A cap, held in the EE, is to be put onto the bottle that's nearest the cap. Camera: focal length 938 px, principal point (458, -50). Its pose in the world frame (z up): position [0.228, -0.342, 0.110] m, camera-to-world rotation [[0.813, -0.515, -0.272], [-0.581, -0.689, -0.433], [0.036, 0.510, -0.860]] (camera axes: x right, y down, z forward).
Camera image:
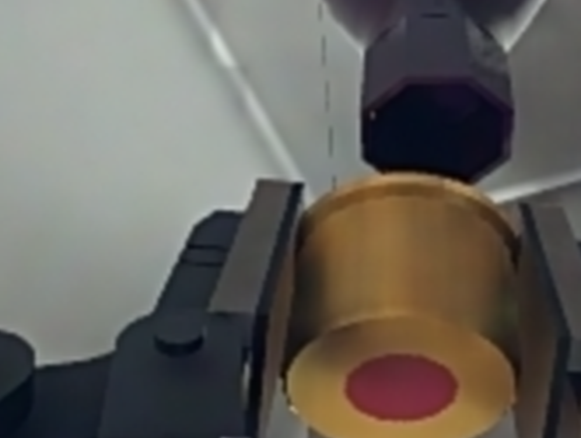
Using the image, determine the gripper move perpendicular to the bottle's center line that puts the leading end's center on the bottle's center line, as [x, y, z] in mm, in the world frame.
[5.4, -0.7, 0.0]
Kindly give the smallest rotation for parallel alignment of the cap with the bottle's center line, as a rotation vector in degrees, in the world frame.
[-1, 2, 0]
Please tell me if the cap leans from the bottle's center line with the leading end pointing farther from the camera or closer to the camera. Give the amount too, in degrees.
2 degrees closer
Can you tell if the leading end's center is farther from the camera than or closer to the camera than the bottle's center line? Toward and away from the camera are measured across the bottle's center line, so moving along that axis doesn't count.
Farther
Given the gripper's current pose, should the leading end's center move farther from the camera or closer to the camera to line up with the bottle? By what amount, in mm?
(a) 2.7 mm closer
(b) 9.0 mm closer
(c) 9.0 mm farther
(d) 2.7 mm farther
a
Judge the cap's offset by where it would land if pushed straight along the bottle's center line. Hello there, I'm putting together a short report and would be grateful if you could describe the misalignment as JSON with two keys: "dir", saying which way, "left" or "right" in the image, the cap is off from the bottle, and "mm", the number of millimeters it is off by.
{"dir": "left", "mm": 4.8}
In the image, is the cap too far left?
Yes
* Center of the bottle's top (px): (437, 135)
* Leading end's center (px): (405, 257)
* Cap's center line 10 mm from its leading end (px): (403, 319)
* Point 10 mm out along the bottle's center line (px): (438, 180)
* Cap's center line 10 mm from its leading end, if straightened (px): (404, 317)
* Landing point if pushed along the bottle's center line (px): (407, 148)
